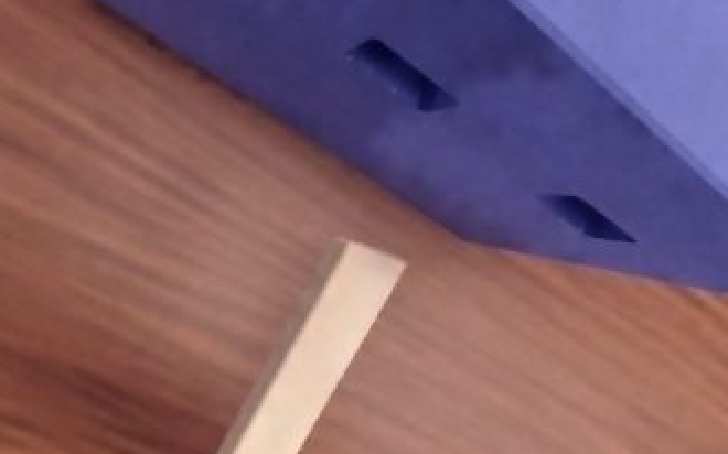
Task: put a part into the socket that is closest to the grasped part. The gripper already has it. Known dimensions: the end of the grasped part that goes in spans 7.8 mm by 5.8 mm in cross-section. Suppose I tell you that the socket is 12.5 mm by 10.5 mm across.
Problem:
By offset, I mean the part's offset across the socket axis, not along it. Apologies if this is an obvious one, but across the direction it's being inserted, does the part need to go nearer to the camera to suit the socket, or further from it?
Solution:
further
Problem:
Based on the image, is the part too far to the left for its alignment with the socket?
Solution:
No
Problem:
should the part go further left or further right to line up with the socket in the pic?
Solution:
further left
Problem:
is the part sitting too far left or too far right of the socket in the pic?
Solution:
too far right
